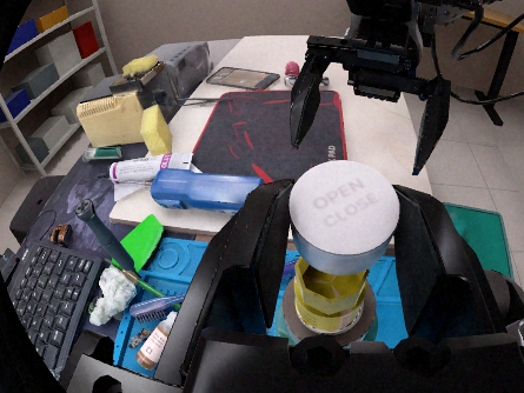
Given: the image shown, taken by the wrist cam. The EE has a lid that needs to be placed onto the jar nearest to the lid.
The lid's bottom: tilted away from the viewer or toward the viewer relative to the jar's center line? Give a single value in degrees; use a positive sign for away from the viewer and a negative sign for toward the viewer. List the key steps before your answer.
If it were straight, the lid would be seen about 36° from end-on
It's seen about 28° from end-on
Its rear end leans 36 - 28 = 8° toward the viewer, so its bottom points away from the viewer
So: +8
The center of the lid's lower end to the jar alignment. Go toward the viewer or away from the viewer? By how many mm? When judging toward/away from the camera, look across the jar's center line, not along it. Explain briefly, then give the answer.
Bottom at [341, 228], jar at [332, 268]
Gap along the axis ≈ 21.7 mm
Pushed straight on, it lands at [337, 259]
Its miss has a component of 8.9 px away from the viewer
Scale that way ≈ 2.13 px/mm
Offset = 8.9 / 2.13 = 4.2 mm
So: 4.2 mm toward
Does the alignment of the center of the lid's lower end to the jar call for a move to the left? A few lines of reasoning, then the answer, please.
Bottom at [341, 228], jar at [332, 268]
Gap along the axis ≈ 21.7 mm
Pushed straight on, it lands at [337, 259]
Its miss has a component of 4.0 px to the right
Scale that way ≈ 2.45 px/mm
Offset = 4.0 / 2.45 = 1.6 mm
So: Yes
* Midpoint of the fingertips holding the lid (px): [343, 186]
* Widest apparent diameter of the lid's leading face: 98 px
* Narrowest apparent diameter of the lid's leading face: 86 px
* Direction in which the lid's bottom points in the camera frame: [0.00, 0.53, 0.85]
